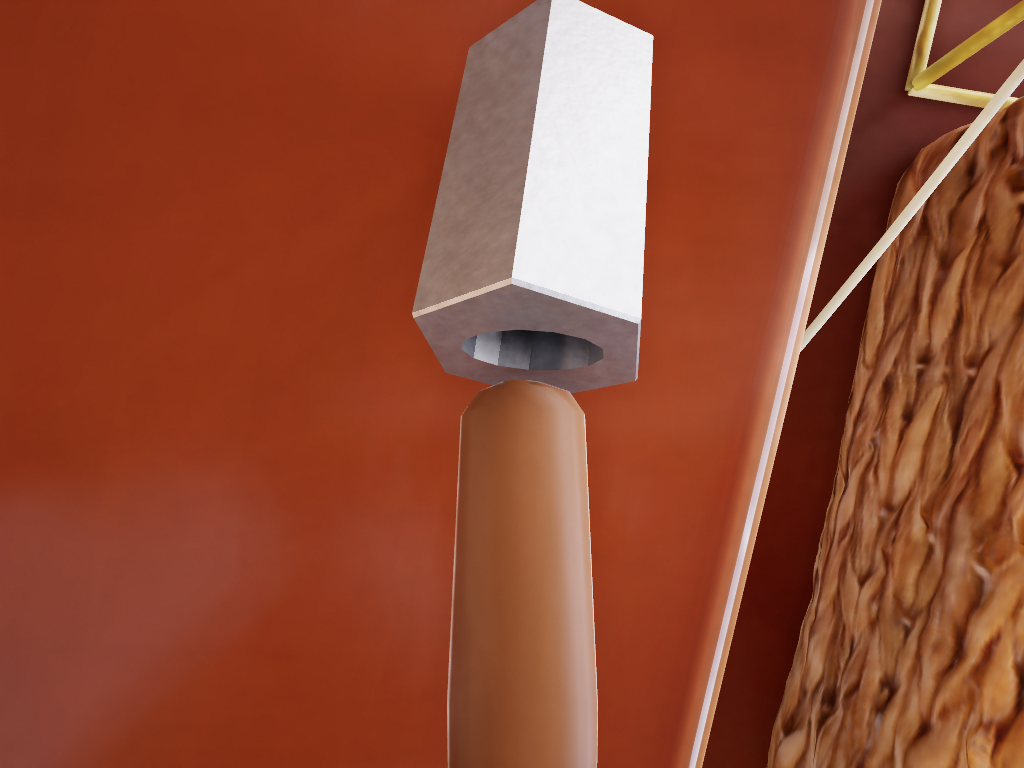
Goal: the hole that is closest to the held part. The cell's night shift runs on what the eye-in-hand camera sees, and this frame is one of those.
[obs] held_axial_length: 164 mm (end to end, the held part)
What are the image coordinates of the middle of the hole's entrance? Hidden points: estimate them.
(530, 351)
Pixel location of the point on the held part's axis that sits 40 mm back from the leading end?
(520, 710)
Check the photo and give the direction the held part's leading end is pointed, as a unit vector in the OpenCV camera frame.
[0.01, -0.98, 0.20]
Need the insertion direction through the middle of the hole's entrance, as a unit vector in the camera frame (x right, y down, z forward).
[0.12, -0.91, 0.40]
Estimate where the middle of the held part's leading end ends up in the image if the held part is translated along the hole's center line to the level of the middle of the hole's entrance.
(524, 362)
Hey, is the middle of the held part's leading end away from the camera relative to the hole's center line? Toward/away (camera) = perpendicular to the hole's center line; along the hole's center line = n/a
yes
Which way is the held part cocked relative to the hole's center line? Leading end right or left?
left
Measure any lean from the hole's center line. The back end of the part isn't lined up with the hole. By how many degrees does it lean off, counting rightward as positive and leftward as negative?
+6.7°
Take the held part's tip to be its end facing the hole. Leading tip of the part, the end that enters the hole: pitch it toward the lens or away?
Away
